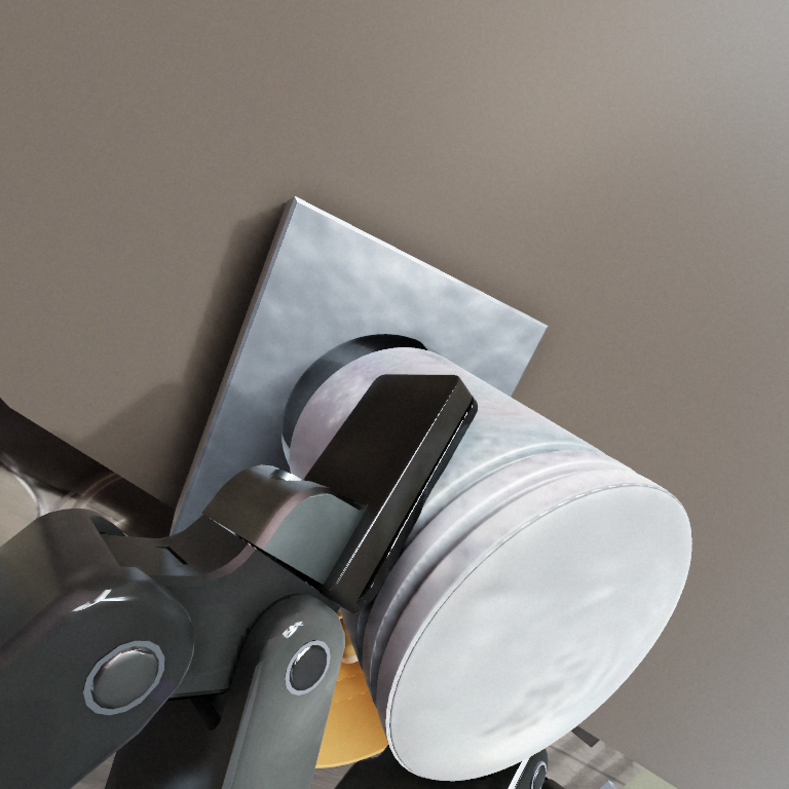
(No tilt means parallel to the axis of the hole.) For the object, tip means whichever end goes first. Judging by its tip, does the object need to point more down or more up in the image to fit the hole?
down
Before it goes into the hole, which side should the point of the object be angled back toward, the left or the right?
It should be angled back toward the right.
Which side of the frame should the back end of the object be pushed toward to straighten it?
Left
